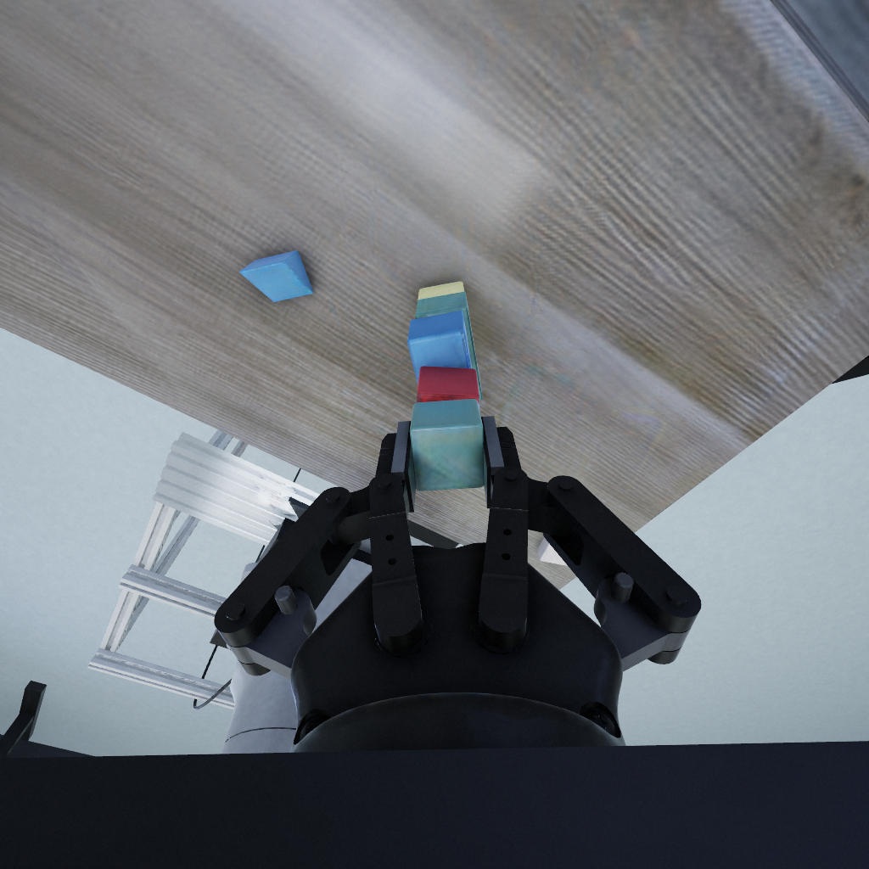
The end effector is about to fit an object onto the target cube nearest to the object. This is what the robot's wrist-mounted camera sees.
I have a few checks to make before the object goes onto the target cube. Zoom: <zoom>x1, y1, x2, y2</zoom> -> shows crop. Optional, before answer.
<zoom>360, 360, 490, 490</zoom>
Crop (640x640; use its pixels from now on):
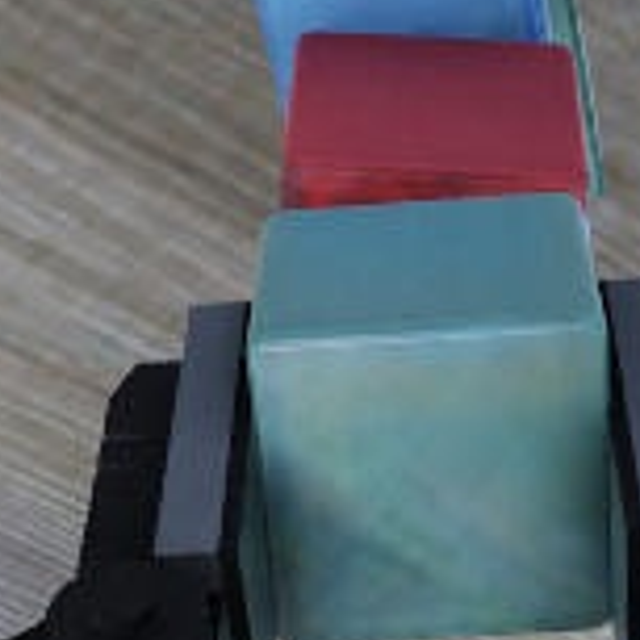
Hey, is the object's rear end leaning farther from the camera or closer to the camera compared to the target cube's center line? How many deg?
closer, 8.2°
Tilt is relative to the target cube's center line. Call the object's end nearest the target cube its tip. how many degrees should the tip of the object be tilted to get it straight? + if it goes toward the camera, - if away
+8.2°
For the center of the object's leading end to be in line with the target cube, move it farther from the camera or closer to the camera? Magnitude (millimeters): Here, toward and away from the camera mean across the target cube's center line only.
closer, 0.3 mm
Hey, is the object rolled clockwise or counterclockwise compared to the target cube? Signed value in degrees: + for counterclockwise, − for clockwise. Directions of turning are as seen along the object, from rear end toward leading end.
7.3
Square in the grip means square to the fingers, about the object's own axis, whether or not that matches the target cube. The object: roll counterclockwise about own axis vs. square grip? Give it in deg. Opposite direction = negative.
-0.1
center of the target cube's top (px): [426, 299]
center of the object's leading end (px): [429, 345]
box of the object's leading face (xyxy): [260, 186, 588, 493]
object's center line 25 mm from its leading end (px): [431, 472]
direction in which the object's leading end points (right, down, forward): [0.02, -0.44, 0.90]
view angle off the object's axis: 25.5°
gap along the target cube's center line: 7.8 mm
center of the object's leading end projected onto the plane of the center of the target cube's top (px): [429, 302]
